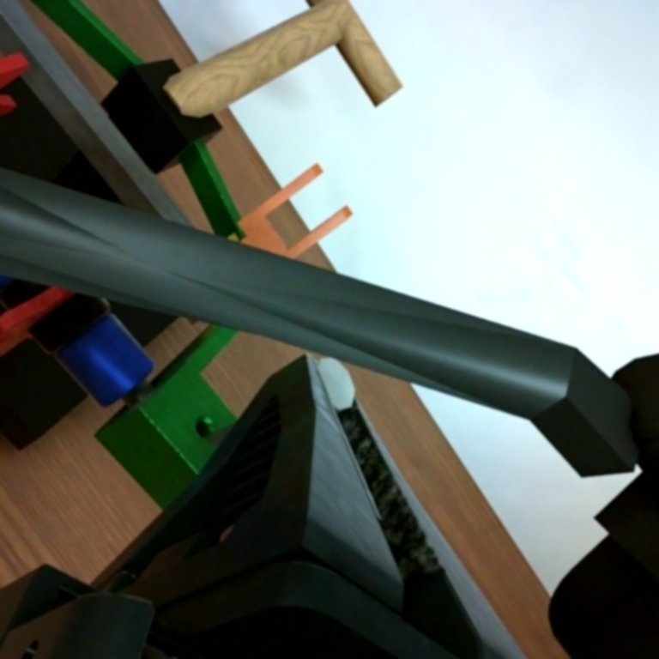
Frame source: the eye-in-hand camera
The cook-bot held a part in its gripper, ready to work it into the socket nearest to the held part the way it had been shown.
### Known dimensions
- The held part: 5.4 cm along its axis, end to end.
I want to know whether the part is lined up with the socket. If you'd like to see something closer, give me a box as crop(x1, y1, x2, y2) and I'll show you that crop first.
crop(150, 390, 250, 490)
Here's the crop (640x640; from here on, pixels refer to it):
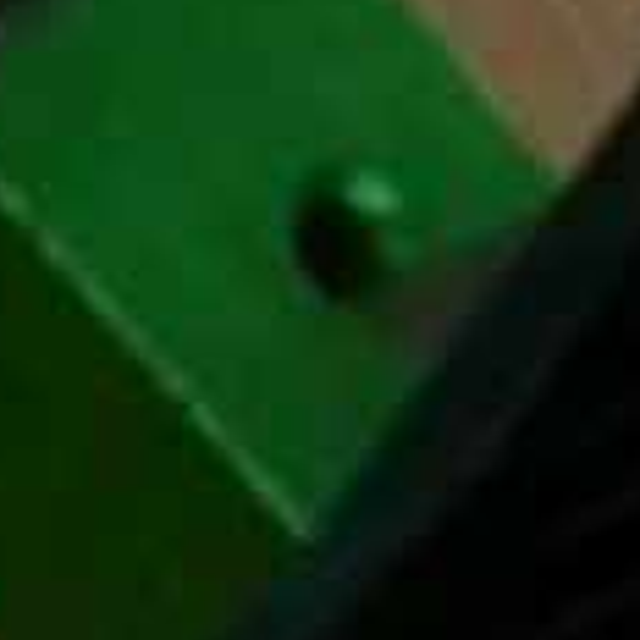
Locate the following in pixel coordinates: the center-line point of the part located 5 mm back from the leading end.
(444, 304)
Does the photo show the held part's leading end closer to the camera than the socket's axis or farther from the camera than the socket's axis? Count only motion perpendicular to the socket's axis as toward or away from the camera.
Closer
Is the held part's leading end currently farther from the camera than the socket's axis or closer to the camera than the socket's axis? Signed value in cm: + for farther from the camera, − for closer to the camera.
-0.80
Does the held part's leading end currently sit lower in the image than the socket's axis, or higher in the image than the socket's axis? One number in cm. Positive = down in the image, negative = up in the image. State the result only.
+0.49
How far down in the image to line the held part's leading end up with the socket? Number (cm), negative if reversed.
-0.49
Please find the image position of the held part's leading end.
(379, 333)
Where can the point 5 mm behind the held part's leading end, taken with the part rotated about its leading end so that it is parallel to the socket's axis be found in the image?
(445, 303)
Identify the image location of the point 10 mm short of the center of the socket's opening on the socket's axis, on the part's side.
(473, 179)
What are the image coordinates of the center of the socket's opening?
(350, 239)
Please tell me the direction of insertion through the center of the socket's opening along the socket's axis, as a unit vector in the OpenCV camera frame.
[-0.74, 0.40, 0.54]
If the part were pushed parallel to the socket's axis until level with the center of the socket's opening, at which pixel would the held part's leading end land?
(278, 381)
